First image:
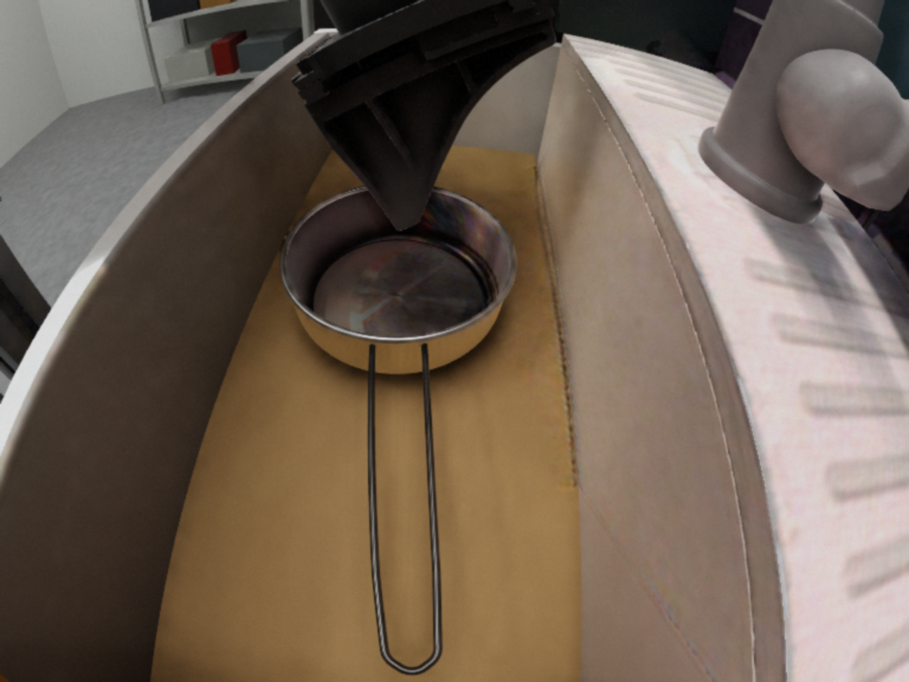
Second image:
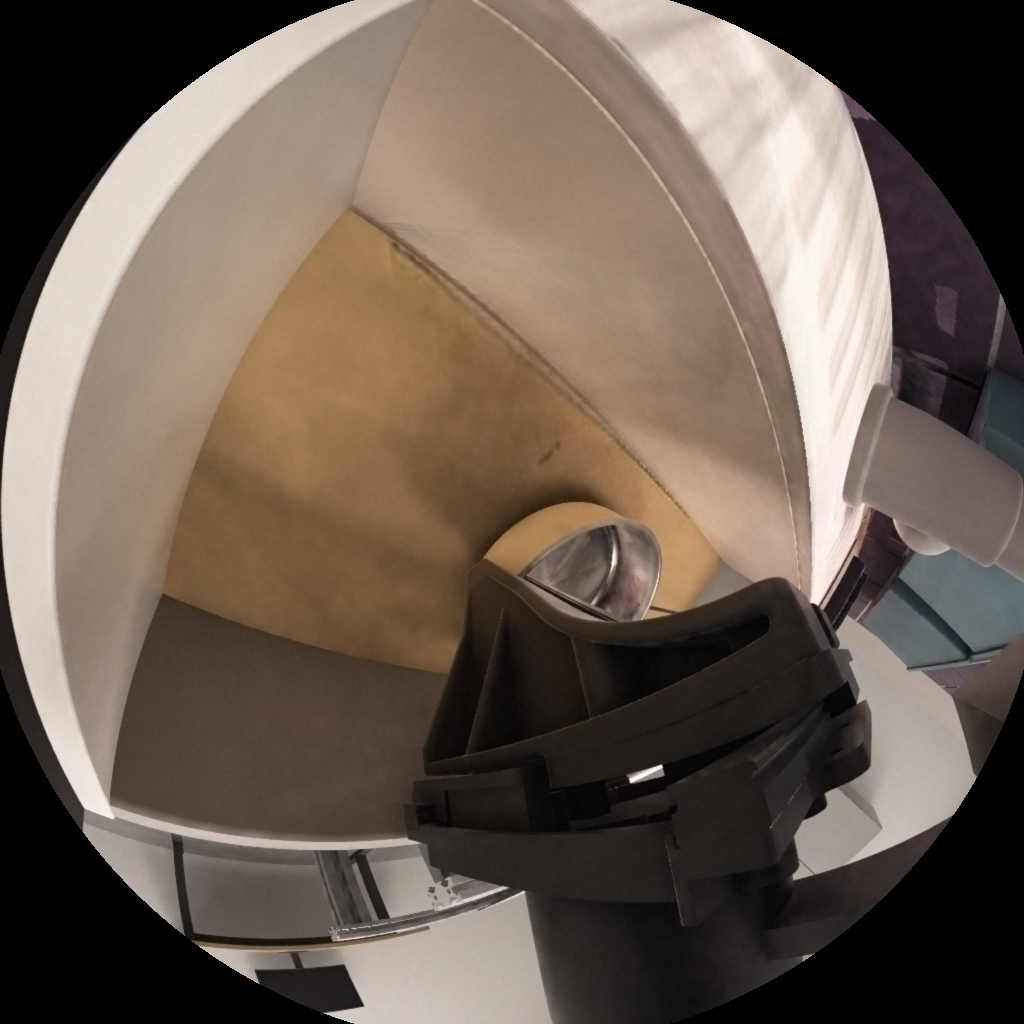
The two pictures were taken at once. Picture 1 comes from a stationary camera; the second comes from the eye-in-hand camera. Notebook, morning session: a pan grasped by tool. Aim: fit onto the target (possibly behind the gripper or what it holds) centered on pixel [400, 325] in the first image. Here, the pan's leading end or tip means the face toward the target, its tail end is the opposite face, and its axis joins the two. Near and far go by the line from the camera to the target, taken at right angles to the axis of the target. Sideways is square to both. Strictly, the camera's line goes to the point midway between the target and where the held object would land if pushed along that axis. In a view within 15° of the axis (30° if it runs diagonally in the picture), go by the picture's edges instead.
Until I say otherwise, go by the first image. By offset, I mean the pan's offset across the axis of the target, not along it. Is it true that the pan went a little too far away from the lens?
Yes
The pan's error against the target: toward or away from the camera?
Away
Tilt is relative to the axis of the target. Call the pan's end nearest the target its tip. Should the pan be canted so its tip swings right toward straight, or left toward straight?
Right
